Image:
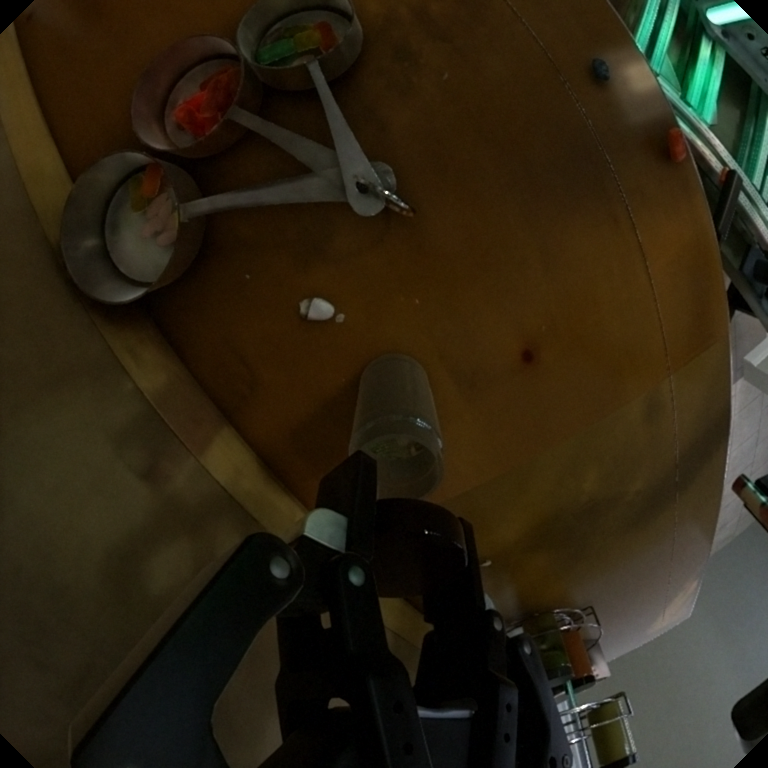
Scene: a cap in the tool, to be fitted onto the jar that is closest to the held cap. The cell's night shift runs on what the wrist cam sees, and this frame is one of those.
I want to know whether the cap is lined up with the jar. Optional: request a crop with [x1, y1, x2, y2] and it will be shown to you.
[260, 400, 470, 610]
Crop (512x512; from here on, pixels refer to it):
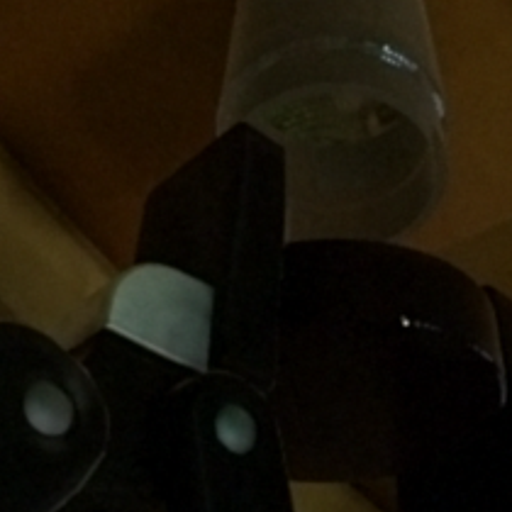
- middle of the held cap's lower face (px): (332, 340)
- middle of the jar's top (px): (334, 178)
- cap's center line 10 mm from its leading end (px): (334, 402)
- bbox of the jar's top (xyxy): [219, 82, 448, 260]
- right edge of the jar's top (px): (449, 173)
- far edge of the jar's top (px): (336, 260)
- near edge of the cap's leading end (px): (330, 236)
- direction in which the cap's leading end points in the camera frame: [0.01, -0.51, 0.86]
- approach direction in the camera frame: [0.01, -0.42, 0.91]
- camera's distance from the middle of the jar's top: 14.7 cm
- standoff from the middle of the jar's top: 35 mm
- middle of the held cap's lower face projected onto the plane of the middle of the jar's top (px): (329, 179)

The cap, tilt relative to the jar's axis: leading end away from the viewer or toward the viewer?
toward

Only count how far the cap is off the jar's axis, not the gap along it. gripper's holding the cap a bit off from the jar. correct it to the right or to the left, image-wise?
to the right

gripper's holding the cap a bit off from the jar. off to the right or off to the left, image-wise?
to the left

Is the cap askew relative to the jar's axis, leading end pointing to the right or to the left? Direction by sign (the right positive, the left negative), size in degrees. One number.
0

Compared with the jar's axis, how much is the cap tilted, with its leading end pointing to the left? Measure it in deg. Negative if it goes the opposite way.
0
